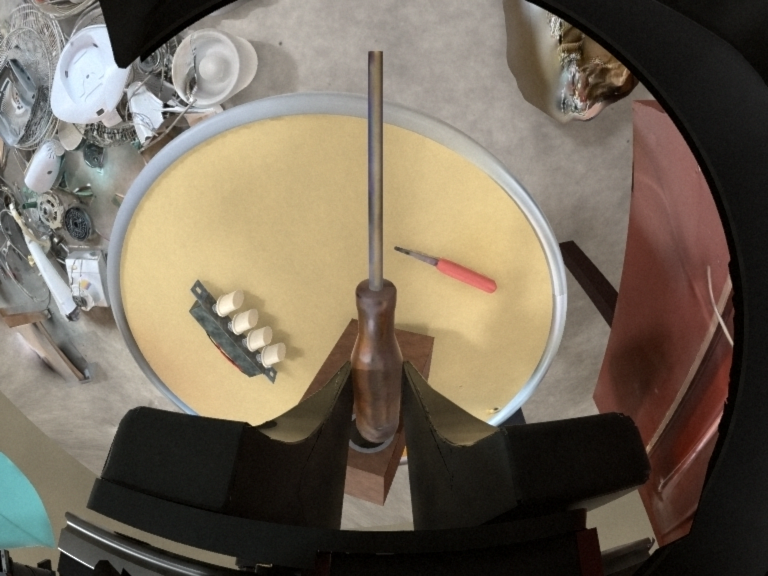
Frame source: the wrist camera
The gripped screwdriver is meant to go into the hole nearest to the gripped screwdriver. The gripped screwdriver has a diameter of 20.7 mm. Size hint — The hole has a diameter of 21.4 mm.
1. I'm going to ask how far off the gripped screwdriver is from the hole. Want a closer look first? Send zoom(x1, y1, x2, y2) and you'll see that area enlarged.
zoom(320, 320, 480, 480)
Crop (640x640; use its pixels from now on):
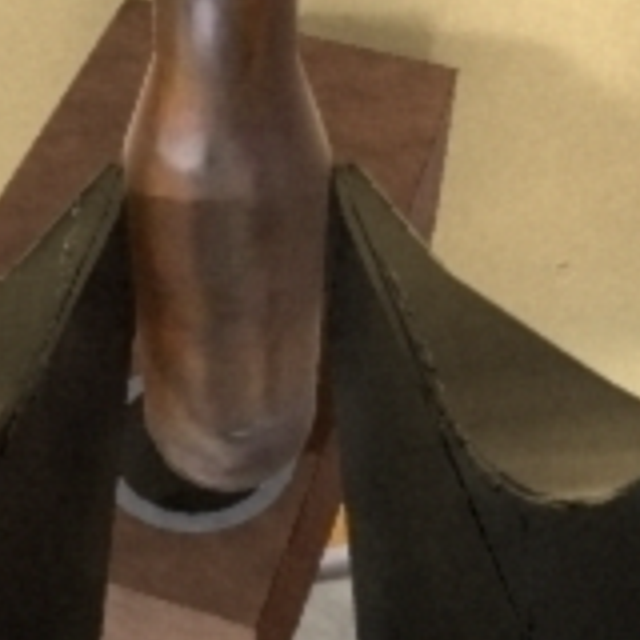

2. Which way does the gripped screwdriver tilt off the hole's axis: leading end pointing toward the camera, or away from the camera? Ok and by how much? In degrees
2° toward

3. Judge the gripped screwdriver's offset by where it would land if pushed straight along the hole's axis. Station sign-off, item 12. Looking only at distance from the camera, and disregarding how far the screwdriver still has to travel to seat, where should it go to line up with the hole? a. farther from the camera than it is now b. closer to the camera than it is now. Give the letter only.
a

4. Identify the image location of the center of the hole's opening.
(194, 443)

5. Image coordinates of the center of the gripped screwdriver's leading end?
(229, 436)

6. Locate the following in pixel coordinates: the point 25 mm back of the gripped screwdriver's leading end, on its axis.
(228, 314)

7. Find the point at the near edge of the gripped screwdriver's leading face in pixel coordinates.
(232, 497)

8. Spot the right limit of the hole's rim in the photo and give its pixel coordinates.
(278, 440)

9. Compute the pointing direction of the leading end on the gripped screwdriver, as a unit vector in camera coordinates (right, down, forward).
[-0.01, 0.84, 0.54]

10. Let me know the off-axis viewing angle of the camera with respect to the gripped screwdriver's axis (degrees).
34

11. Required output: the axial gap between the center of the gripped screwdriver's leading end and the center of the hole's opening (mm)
4.9

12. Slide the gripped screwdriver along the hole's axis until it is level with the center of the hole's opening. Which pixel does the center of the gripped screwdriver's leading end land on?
(230, 456)

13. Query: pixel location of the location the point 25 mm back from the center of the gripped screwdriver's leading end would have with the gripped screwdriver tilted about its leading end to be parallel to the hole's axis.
(228, 321)

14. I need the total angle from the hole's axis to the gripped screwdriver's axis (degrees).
2
